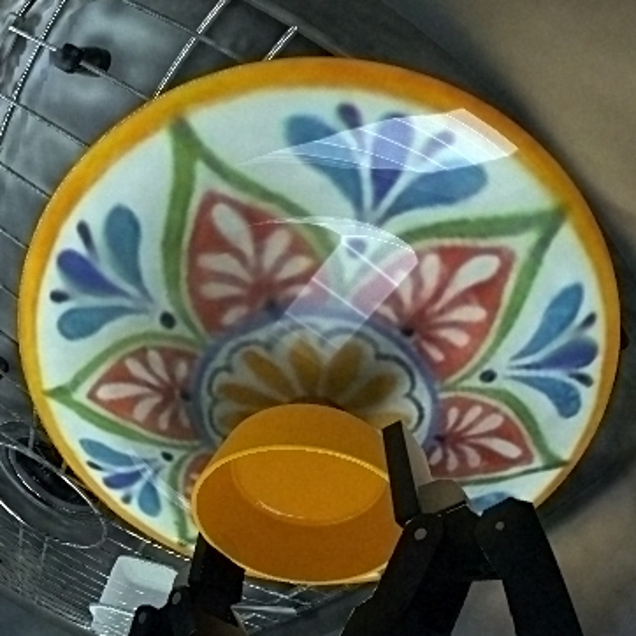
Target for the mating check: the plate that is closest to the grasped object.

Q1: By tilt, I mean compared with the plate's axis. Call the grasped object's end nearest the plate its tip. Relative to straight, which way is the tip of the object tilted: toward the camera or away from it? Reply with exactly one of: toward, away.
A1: away
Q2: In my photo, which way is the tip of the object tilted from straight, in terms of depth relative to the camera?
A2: Away from the camera
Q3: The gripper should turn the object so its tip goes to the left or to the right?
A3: So the tip goes to the left.
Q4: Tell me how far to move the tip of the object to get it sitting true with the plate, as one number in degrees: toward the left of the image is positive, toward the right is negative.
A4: 2°
